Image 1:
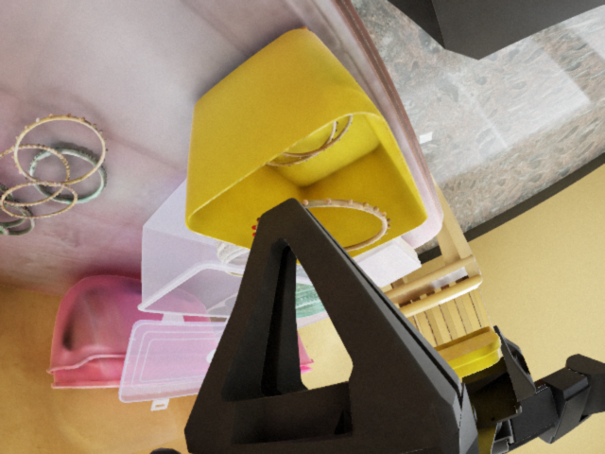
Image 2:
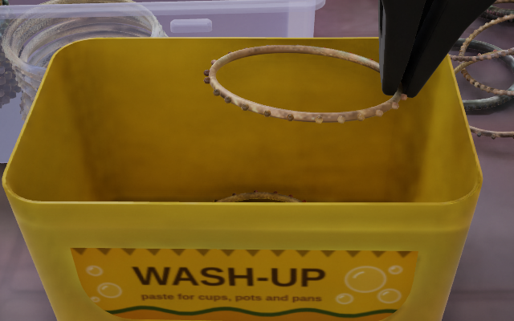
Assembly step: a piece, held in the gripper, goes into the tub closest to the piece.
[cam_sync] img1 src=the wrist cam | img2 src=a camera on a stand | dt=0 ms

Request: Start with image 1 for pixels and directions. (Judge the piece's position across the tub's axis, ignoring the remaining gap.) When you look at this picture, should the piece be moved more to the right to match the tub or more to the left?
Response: right
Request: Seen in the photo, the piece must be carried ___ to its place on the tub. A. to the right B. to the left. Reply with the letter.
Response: A
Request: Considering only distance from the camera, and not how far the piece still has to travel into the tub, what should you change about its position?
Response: Move it farther from the camera
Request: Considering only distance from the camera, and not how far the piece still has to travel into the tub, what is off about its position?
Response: It is too close to the camera
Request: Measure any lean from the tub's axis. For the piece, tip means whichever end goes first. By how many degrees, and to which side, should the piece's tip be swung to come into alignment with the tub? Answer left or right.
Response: 14 degrees, left
